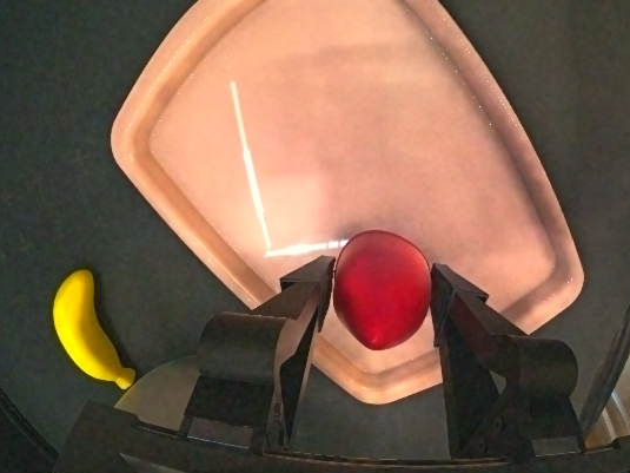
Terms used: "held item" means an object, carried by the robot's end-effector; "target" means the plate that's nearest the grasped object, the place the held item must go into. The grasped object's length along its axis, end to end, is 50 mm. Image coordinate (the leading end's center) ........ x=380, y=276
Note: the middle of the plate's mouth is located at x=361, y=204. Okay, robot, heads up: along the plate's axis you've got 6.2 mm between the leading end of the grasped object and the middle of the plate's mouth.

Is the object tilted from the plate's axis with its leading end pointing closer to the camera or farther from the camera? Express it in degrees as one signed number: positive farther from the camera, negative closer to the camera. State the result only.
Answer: 7
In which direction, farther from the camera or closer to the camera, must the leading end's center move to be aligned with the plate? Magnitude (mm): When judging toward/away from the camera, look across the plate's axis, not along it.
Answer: closer, 30 mm
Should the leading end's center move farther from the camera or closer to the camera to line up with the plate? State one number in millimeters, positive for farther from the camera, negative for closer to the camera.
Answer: -30
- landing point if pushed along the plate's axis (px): x=380, y=269
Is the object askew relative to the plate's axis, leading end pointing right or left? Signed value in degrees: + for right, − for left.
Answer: 0
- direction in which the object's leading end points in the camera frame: [-0.01, -0.42, 0.91]
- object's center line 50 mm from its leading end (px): x=383, y=342
